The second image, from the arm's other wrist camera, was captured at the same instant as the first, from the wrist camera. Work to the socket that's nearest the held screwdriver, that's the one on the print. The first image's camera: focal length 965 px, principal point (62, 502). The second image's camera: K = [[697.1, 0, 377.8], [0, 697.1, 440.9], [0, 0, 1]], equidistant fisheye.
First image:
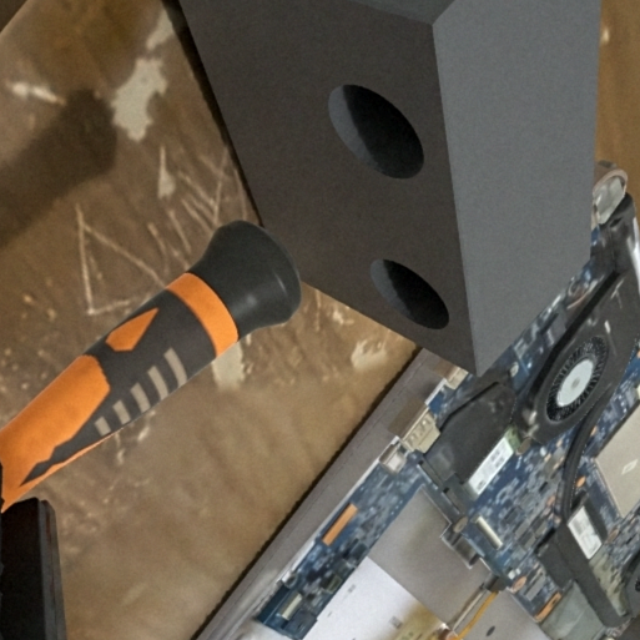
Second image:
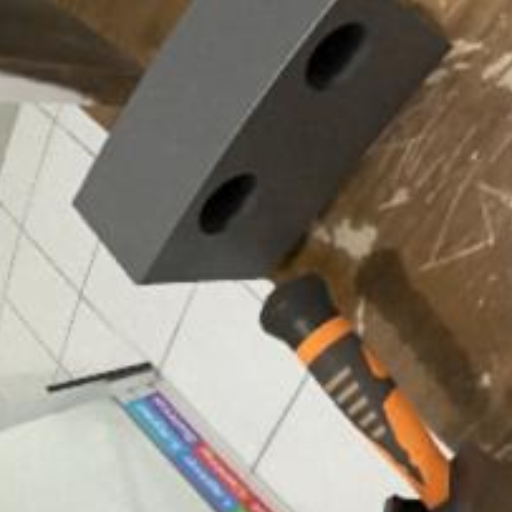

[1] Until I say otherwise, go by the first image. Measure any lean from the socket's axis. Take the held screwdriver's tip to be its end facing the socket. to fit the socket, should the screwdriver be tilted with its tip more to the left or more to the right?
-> left
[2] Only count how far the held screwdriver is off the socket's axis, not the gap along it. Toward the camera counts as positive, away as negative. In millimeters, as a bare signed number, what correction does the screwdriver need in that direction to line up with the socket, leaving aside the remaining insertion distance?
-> -6.0
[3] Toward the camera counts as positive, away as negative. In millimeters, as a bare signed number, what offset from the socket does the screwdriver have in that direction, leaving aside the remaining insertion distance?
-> 6.0
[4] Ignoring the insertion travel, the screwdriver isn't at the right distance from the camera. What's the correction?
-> Move it farther from the camera.
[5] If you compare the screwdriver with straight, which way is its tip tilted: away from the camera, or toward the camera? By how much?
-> Away from the camera, 1.7 degrees
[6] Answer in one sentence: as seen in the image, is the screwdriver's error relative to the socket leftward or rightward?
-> Its error is rightward.
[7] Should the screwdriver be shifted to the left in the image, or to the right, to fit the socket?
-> It should be shifted to the left.
